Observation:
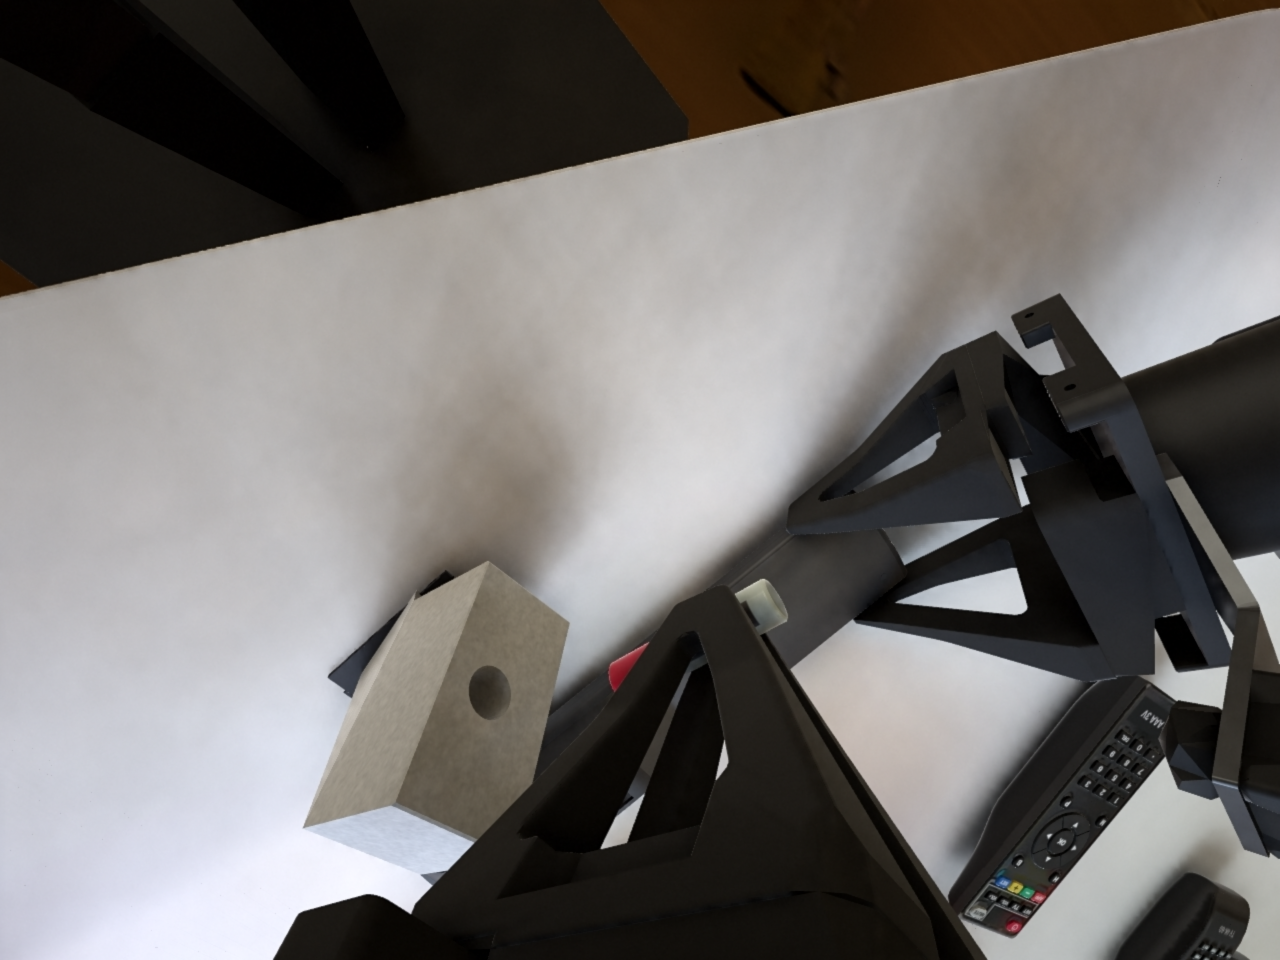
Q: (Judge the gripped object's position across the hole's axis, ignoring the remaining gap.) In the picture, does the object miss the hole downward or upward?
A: It misses downward in the picture.

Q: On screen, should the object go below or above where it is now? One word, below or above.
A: above

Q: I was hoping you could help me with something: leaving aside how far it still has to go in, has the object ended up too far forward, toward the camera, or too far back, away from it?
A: back

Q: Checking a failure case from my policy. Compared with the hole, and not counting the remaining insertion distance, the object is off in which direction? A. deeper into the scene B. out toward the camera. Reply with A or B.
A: A

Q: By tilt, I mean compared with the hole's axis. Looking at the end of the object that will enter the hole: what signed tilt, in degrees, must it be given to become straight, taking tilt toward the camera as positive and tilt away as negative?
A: -10°

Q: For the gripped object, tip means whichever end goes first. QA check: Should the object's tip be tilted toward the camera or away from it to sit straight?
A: The tip should be tilted 10° away from the camera.

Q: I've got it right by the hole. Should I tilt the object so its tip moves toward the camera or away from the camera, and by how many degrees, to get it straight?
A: Tip away from the camera, 10°

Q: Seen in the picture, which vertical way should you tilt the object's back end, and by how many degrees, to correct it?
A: Down, 9°

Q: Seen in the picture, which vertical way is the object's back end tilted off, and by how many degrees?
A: Up, 9°
